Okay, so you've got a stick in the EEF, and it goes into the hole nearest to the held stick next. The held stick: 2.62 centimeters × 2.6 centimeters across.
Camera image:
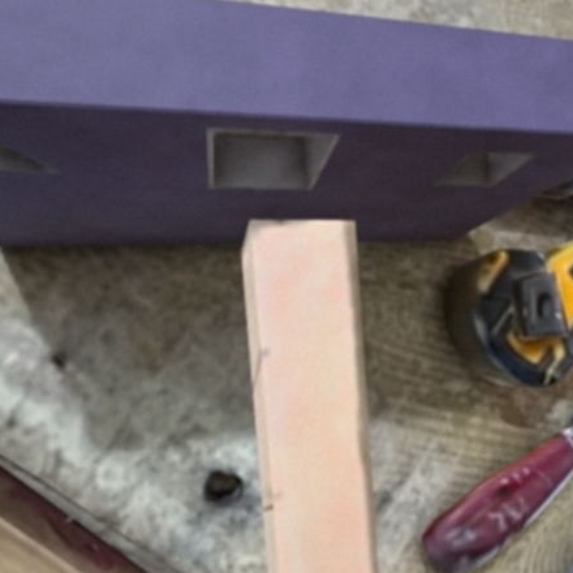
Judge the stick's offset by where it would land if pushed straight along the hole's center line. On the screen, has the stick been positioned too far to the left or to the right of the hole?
It has been positioned too far to the right.
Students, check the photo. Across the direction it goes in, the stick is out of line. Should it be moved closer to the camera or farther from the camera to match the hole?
Farther
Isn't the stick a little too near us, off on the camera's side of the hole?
Yes
